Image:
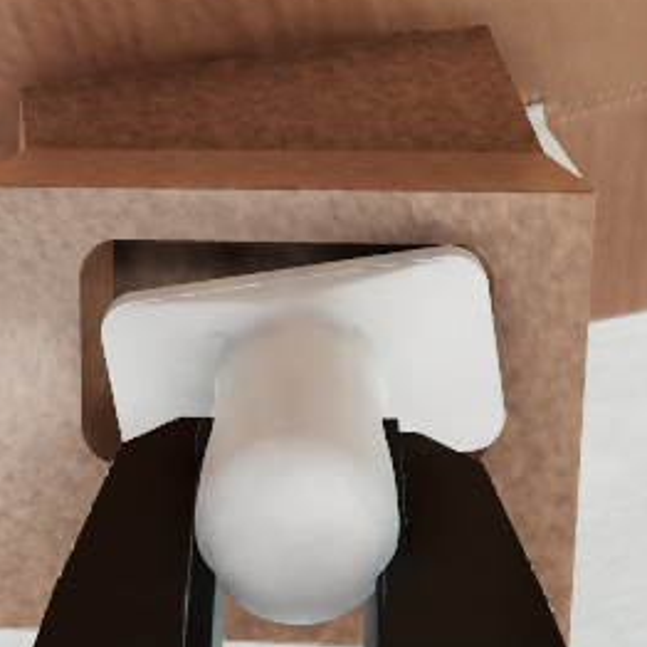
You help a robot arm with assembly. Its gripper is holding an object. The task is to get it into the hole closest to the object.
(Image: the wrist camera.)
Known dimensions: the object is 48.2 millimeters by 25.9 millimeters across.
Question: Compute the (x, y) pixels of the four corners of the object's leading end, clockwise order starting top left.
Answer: (99, 294), (479, 238), (504, 431), (137, 477)

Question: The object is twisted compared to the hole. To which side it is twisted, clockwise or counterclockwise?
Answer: Counterclockwise

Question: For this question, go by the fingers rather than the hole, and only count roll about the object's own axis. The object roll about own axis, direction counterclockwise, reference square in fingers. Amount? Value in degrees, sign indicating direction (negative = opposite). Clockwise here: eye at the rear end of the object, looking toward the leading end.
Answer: 10.3

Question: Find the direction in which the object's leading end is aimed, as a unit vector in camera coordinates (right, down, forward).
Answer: [0.13, -0.28, 0.95]

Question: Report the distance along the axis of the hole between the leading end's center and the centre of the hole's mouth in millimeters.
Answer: Can't tell exactly when looking along the axis: roughly 0 to 13 mm. A side view would settle it.

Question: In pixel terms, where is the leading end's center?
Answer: (300, 362)

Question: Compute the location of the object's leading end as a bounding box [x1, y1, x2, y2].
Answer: [99, 238, 504, 477]

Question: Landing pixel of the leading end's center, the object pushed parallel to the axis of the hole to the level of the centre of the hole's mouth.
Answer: (301, 359)

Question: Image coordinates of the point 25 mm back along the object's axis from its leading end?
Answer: (298, 438)

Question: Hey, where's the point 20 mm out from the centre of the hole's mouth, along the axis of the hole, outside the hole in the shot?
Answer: (278, 401)

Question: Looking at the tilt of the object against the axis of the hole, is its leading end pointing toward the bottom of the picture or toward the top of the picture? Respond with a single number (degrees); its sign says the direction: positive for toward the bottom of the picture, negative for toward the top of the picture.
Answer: -5.1

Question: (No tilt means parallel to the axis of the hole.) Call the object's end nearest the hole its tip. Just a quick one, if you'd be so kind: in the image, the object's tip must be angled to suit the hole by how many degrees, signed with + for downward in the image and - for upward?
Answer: +5.1°

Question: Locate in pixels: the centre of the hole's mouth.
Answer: (282, 358)
